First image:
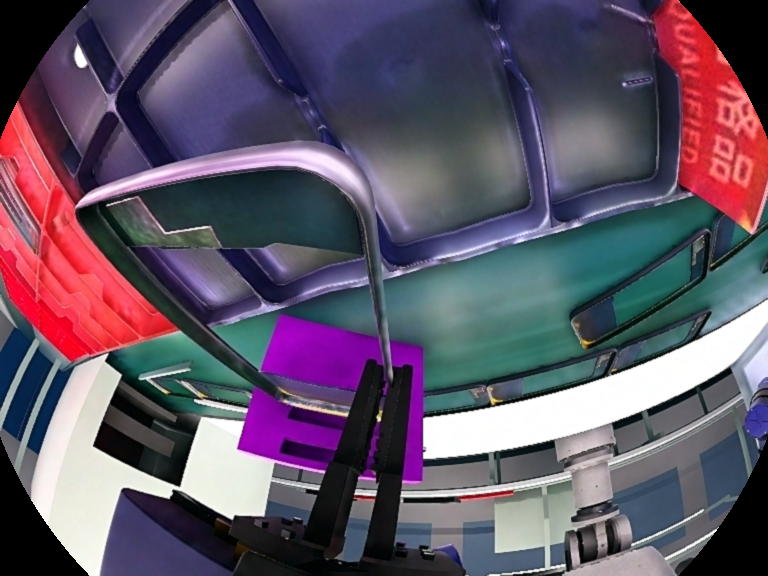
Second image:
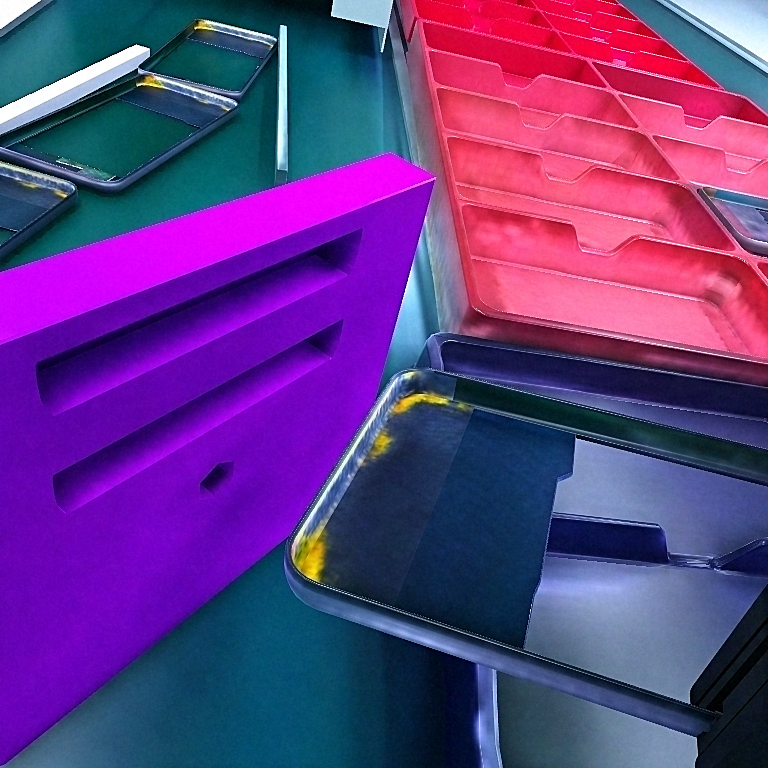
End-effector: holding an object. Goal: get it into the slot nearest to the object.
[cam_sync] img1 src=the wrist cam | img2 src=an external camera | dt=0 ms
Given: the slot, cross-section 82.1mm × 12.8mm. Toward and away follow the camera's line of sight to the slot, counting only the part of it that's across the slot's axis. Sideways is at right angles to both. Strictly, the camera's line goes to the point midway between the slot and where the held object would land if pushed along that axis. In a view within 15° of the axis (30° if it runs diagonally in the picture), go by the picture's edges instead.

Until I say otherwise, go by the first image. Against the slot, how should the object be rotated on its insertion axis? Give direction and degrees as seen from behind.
Anticlockwise 4°
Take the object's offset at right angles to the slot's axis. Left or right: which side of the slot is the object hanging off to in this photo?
left
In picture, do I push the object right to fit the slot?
Yes
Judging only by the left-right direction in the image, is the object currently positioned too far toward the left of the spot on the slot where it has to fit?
Yes
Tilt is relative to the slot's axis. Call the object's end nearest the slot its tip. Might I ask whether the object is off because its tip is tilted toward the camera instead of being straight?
No
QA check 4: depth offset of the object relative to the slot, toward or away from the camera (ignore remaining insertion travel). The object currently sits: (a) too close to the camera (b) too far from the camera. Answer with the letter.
a
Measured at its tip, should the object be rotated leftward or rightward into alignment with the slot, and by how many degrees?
Leftward, 15°
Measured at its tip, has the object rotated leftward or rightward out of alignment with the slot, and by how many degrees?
Rightward, 15°
